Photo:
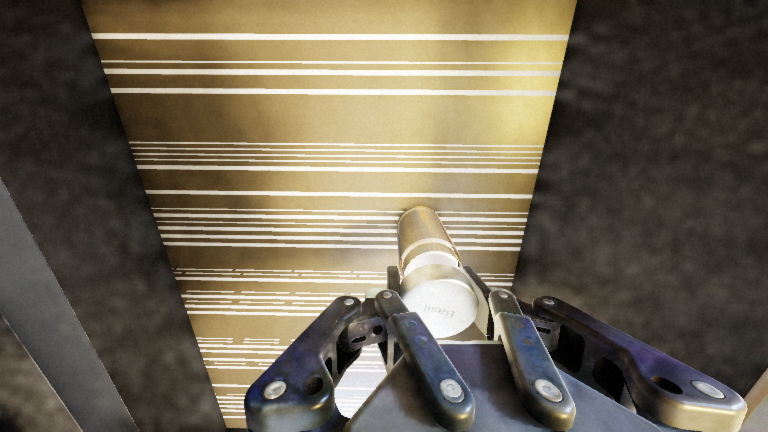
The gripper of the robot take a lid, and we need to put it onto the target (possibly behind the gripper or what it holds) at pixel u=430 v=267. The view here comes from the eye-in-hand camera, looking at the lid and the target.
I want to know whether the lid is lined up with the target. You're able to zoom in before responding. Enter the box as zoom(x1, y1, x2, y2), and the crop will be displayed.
zoom(360, 220, 500, 360)
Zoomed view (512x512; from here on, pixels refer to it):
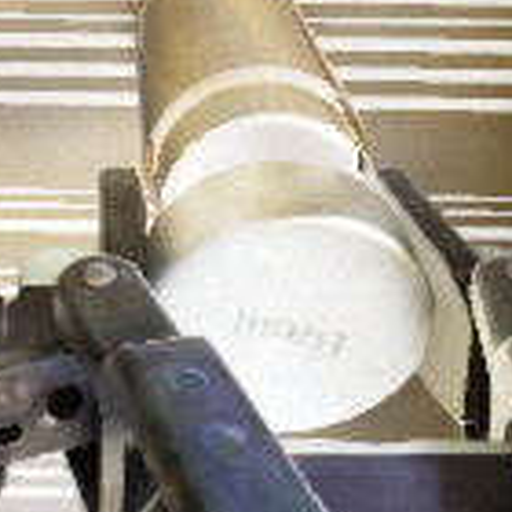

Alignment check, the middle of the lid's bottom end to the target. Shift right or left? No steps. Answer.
Right

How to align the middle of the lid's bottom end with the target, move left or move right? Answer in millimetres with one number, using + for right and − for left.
2
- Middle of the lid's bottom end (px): (271, 268)
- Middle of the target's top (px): (258, 174)
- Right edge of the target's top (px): (368, 146)
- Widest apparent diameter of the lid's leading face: 272 px
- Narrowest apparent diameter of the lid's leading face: 206 px
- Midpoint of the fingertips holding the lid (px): (246, 209)
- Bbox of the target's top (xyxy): [147, 73, 369, 266]
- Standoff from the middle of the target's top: 27 mm
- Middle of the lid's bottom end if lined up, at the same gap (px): (285, 264)
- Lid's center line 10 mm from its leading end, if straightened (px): (283, 311)
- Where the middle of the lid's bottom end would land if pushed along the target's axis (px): (246, 178)
